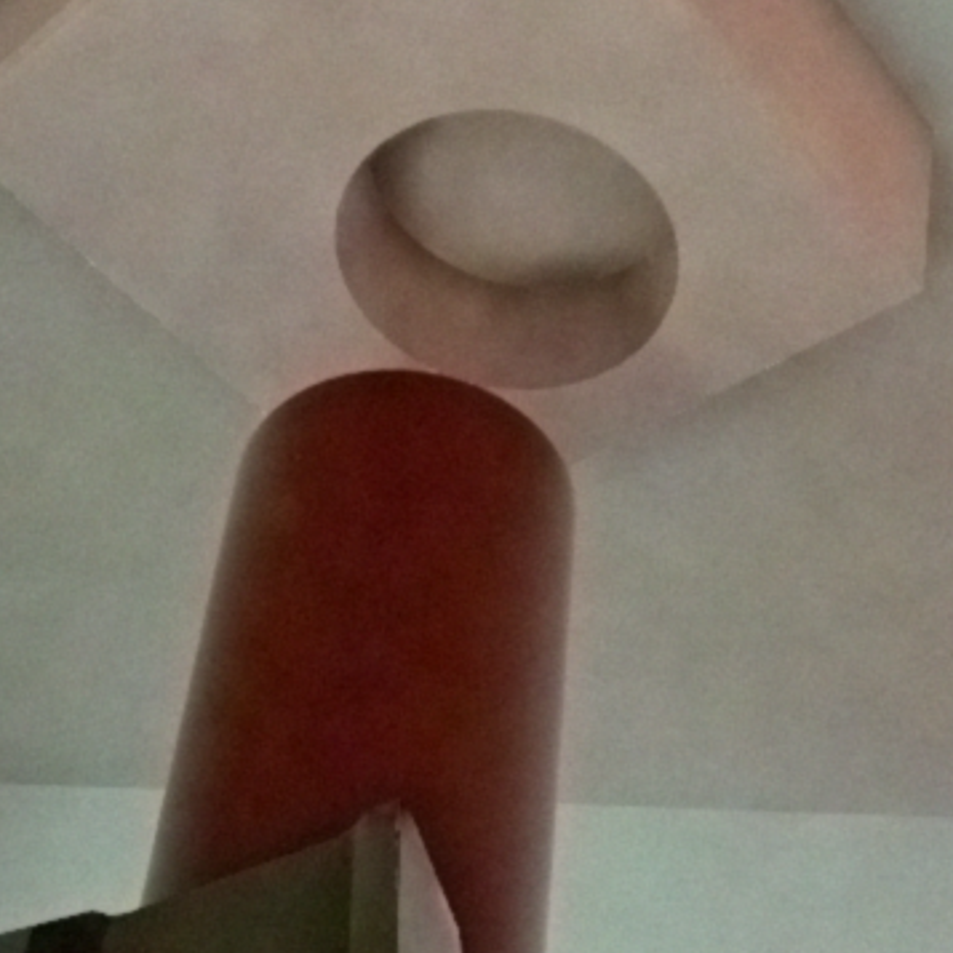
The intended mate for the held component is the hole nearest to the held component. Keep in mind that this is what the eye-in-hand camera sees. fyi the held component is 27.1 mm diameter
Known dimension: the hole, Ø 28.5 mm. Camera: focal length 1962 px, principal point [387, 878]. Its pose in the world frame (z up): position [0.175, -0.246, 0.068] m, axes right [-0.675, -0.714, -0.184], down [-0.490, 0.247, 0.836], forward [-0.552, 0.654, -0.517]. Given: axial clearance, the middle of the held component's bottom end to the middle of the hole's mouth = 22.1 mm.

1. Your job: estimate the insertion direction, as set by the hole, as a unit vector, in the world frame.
[0.00, 0.00, -1.00]
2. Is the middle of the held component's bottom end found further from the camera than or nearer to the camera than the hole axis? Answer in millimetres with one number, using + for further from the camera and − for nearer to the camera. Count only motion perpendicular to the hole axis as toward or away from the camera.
6.7
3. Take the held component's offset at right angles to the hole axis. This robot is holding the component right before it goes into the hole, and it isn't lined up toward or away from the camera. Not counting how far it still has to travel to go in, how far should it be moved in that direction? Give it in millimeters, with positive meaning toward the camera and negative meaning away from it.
+6.7 mm
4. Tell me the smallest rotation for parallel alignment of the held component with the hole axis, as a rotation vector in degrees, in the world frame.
[-7, 0, 0]
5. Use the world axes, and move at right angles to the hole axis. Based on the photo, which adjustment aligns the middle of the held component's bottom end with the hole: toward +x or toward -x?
+x
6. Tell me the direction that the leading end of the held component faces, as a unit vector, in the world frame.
[-0.01, 0.12, -0.99]
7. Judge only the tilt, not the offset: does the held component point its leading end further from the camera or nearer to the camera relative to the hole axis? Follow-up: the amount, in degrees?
further, 6 degrees
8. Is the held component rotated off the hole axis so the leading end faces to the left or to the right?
left
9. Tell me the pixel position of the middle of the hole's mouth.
[504, 259]
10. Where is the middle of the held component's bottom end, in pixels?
[406, 502]
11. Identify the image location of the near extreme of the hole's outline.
[540, 115]
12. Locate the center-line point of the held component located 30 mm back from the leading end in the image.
[363, 795]
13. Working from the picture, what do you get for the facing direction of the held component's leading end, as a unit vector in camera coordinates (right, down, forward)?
[0.11, -0.80, 0.59]
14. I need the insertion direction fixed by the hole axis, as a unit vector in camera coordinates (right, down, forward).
[0.18, -0.84, 0.52]
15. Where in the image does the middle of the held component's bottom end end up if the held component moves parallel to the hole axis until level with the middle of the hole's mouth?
[452, 311]
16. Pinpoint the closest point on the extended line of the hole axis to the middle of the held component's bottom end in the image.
[460, 454]
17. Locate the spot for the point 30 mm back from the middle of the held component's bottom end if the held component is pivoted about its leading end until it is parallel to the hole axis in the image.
[330, 812]
